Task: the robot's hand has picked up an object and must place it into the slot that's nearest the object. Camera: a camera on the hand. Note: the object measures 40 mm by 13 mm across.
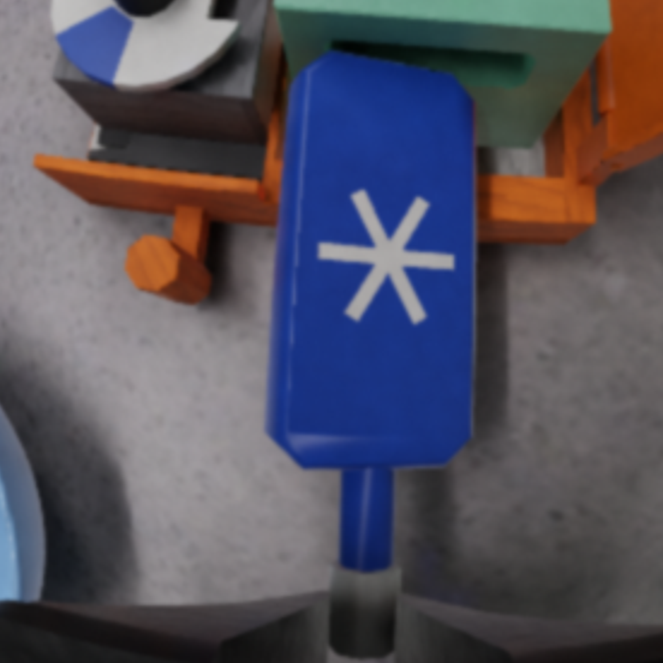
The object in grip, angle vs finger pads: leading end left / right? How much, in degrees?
0°
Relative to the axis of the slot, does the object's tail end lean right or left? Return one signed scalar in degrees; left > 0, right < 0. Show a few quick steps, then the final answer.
Leading end at (385, 69)
50 mm back along its center line: (375, 299)
If it were straight, that would be at (367, 298)
The difference has a component of 7.6 px right
At about 5.05 px/mm, that's 7.6 / 5.05 = 1.5 mm
Its tail end leans asin(1.5 / 50) = 2° that way, so its leading end points left
So: -2
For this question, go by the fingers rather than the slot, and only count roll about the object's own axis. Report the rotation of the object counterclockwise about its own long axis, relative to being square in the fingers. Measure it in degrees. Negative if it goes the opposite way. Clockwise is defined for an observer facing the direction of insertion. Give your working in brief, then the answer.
Across its leading end, its midline runs from (317, 56) to (449, 80)
Square in the fingers, that would run from (315, 65) to (455, 72)
So it's rolled about 19° clockwise
So: -19
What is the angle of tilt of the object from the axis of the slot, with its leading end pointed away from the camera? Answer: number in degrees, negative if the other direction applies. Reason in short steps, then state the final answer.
If it were straight, the object would be seen about 65° from end-on
It's seen about 67° from end-on
Its tail end leans 67 - 65 = 2° away from the camera, so its leading end points toward the camera
So: -2
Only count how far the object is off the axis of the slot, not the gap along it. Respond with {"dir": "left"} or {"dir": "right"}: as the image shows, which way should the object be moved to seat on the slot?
{"dir": "right"}
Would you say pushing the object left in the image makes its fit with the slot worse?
Yes
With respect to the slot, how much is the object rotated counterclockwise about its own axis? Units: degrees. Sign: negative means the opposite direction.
-20
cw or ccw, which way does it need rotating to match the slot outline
ccw
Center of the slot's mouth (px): (428, 65)
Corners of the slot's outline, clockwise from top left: (323, 38), (539, 54), (522, 88), (328, 75)
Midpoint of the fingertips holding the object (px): (362, 605)
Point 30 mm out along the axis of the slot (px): (421, 198)
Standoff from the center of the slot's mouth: 1.3 mm
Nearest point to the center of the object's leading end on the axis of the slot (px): (428, 71)
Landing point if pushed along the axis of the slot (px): (385, 63)
